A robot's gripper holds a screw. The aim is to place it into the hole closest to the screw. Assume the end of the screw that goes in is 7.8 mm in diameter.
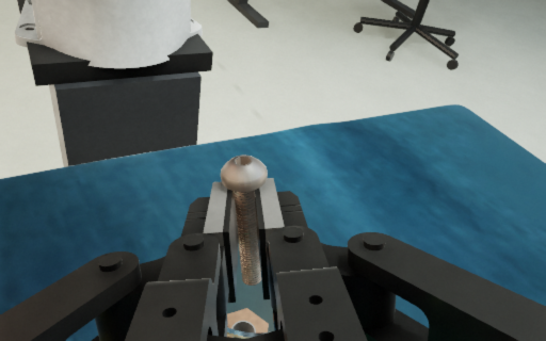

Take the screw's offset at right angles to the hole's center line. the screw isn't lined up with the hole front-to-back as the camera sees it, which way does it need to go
forward, toward the camera

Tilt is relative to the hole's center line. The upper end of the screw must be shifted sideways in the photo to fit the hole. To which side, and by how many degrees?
Right, 11°

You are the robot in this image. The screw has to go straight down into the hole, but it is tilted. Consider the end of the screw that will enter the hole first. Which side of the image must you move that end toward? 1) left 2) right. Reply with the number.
1

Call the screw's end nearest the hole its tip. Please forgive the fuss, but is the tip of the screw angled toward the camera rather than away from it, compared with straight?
Yes

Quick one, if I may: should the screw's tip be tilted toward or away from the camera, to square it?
Away

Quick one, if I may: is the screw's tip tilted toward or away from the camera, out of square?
Toward

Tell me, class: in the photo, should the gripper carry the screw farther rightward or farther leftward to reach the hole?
It should carry it farther rightward.

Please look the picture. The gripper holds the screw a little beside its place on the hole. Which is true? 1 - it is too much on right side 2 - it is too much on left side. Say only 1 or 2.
2
